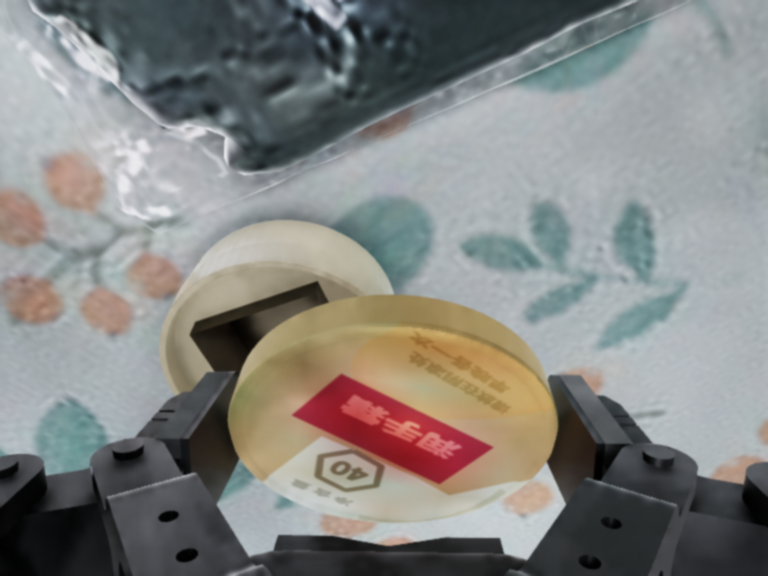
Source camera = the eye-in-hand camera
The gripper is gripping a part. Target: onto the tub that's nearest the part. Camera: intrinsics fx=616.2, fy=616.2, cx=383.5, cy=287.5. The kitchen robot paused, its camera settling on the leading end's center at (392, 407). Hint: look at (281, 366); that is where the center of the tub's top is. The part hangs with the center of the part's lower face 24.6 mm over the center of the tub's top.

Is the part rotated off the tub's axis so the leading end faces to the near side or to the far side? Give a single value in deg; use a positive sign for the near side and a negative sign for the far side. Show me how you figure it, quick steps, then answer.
If it were straight, the part would be seen about 43° from end-on
It's seen about 52° from end-on
Its rear end leans 52 - 43 = 9° to the far side, so its leading end points to the near side
So: 9
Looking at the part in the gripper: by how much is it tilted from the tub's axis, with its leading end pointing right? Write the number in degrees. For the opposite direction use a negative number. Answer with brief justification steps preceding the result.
Leading end at (392, 407)
10 mm back along its center line: (392, 442)
If it were straight, that would be at (393, 438)
The difference has a component of 0.2 px left
At about 4.37 px/mm, that's 0.2 / 4.37 = 0.0 mm
Its rear end leans asin(0.0 / 10) = 0° that way
So: 0
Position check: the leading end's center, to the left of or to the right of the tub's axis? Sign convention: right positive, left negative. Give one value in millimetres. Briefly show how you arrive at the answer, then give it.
Leading end at (392, 407), tub at (281, 366)
Gap along the axis ≈ 24.6 mm
Pushed straight on, it lands at (391, 345)
Its miss has a component of 106.6 px right
Scale that way ≈ 3.61 px/mm
Offset = 106.6 / 3.61 = 29.5 mm
So: 29.5
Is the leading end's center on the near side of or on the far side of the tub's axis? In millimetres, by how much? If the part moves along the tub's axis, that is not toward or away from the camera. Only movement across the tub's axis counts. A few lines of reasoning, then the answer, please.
Leading end at (392, 407), tub at (281, 366)
Gap along the axis ≈ 24.6 mm
Pushed straight on, it lands at (391, 345)
Its miss has a component of 31.5 px to the near side
Scale that way ≈ 2.82 px/mm
Offset = 31.5 / 2.82 = 11.2 mm
So: 11.2 mm to the near side
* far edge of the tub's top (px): (278, 451)
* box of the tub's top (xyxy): [160, 262, 401, 450]
